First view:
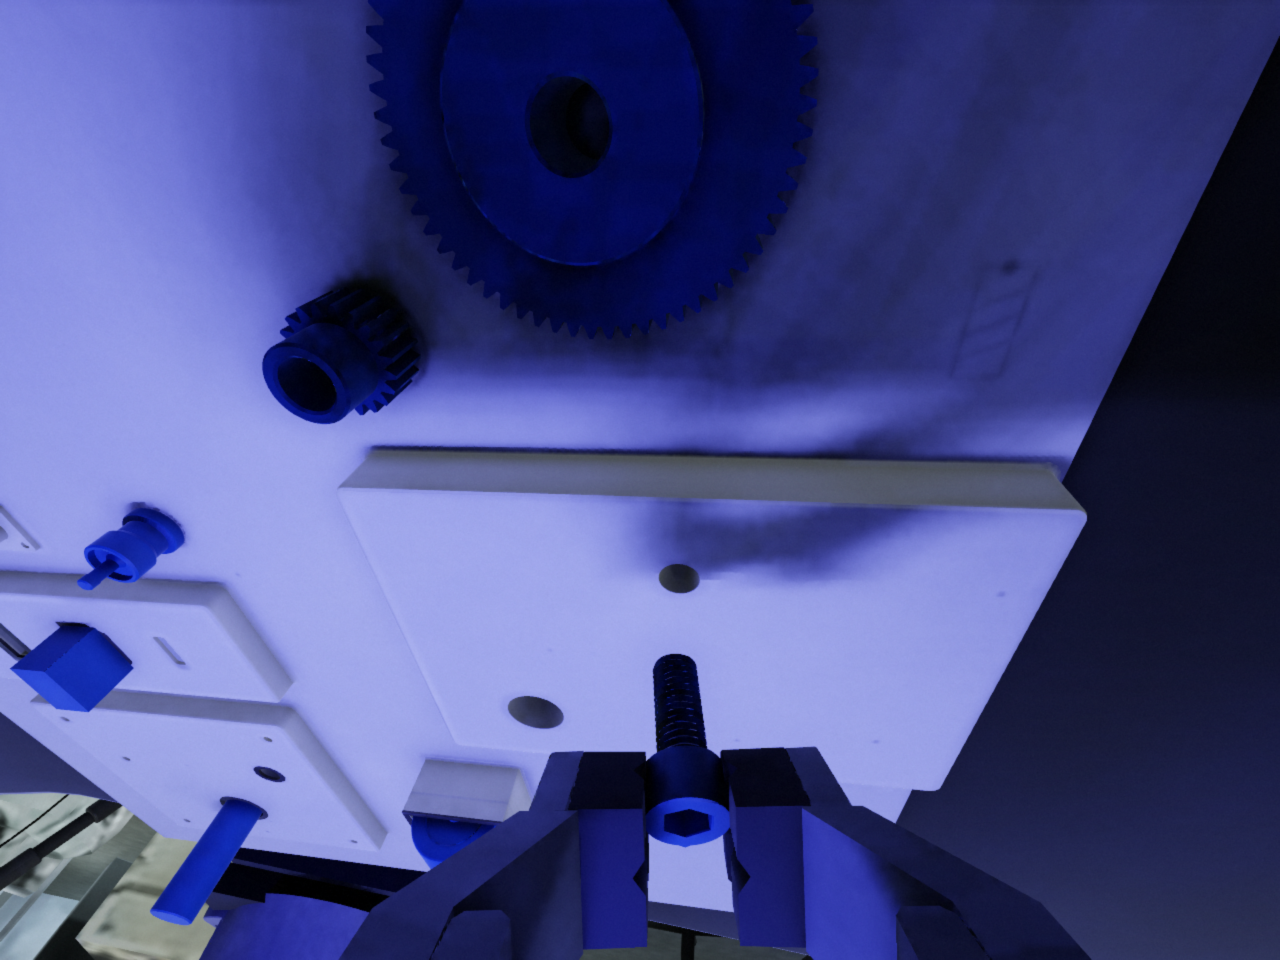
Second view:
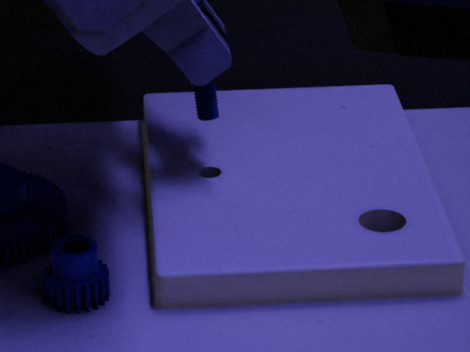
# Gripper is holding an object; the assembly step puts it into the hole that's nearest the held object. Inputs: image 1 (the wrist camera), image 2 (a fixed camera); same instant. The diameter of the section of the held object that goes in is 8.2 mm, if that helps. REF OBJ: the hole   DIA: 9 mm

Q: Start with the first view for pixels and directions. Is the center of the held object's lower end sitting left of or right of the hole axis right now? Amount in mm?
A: Right, 1 mm

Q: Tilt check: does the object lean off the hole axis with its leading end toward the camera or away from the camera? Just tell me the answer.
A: Away

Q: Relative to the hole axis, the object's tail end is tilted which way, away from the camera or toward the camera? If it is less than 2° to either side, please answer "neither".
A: Toward

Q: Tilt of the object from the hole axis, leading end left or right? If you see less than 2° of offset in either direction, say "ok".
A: Left

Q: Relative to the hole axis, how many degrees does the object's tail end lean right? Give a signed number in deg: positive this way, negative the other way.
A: +7
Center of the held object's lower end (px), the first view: (674, 666)
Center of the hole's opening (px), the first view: (679, 579)
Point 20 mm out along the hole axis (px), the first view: (672, 654)
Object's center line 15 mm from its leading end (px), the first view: (680, 739)
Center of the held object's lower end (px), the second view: (208, 117)
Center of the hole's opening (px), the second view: (209, 172)
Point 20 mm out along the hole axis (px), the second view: (208, 124)
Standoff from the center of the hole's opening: 23 mm
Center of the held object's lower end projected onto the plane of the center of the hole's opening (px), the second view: (209, 171)
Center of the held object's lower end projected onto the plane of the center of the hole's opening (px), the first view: (681, 579)

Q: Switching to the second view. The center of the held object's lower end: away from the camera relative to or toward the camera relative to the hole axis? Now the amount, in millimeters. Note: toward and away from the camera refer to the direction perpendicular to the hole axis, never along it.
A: Away, 1 mm

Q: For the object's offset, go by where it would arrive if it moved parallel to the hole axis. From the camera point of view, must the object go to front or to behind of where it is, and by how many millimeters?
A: To front, 1 mm

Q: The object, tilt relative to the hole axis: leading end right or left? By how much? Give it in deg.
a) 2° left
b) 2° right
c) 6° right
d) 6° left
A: c

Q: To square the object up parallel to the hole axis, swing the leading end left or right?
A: Left
